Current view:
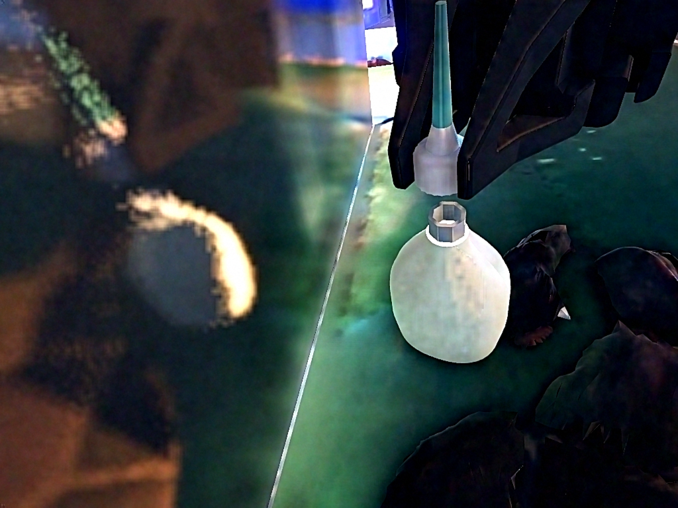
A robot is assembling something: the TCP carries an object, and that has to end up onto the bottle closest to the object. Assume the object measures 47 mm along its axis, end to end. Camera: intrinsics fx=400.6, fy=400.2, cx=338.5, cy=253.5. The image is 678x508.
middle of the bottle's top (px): (447, 213)
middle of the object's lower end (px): (442, 177)
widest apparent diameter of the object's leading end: 58 px
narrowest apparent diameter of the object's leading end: 36 px
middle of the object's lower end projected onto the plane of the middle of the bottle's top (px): (443, 219)
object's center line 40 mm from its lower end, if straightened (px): (440, 36)
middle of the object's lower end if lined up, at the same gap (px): (446, 172)
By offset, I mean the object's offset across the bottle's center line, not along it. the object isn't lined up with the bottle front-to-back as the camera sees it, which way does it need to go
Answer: back, away from the camera
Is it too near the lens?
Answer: Yes
